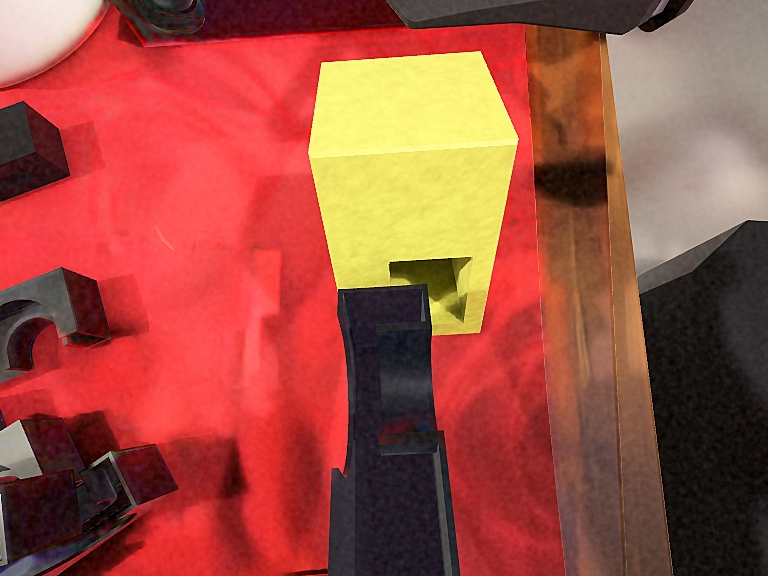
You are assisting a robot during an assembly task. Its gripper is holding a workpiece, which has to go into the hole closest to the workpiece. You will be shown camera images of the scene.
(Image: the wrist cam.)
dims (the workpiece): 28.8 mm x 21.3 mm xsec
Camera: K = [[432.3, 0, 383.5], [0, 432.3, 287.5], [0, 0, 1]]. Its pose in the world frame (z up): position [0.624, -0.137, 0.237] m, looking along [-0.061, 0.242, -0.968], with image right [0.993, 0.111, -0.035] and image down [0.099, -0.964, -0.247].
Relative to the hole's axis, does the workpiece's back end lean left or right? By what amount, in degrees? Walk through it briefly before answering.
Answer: Leading end at (385, 318)
50 mm back along its center line: (394, 533)
If it were straight, that would be at (394, 529)
The difference has a component of 1.4 px left
At about 5.15 px/mm, that's 1.4 / 5.15 = 0.3 mm
Its back end leans asin(0.3 / 50) = 0° that way
So: 0°
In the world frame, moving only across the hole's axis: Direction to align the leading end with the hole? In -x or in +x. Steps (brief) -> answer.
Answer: Move right ≈ 12.6 mm, along [0.98, 0.18, 0.04]
Move away from the camera ≈ 5.8 mm, along [0.11, -0.43, -0.90]
x: 12.6 × 0.98 + 5.8 × 0.11 = 13.0 mm
So: +x
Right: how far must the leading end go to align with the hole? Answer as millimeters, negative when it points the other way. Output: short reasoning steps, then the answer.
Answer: Leading end at (385, 318), hole at (429, 295)
Gap along the axis ≈ 11.3 mm
Pushed straight in, it lands at (384, 286)
Its miss has a component of 44.1 px left
Scale that way ≈ 3.49 px/mm
Offset = 44.1 / 3.49 = 12.6 mm
So: 12.6
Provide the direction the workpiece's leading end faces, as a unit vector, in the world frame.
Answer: [-0.15, 0.92, -0.37]
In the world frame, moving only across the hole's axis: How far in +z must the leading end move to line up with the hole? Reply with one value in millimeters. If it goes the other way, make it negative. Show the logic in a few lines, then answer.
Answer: Move right ≈ 12.6 mm, along [0.98, 0.18, 0.04]
Move away from the camera ≈ 5.8 mm, along [0.11, -0.43, -0.90]
z: 12.6 × 0.04 + 5.8 × -0.9 = -4.7 mm
So: -4.7
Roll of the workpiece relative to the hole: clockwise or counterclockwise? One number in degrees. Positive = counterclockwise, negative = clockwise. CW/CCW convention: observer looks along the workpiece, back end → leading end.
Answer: 0
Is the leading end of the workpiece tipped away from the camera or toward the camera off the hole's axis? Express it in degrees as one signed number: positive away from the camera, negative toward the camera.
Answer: -4
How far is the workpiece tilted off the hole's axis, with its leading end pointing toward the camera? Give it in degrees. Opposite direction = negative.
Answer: 4
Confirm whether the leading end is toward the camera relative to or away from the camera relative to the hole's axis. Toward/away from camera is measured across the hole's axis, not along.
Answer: toward
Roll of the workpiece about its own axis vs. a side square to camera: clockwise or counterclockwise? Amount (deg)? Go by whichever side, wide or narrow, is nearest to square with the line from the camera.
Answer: counterclockwise, 2°
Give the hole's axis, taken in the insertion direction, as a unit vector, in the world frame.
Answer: [-0.15, 0.89, -0.44]
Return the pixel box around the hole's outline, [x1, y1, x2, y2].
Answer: [388, 256, 473, 327]
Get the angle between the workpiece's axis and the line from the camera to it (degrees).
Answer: 58°
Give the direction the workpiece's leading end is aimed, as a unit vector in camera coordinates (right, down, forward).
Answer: [-0.03, -0.81, 0.59]
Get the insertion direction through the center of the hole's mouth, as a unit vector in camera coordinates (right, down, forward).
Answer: [-0.03, -0.76, 0.65]
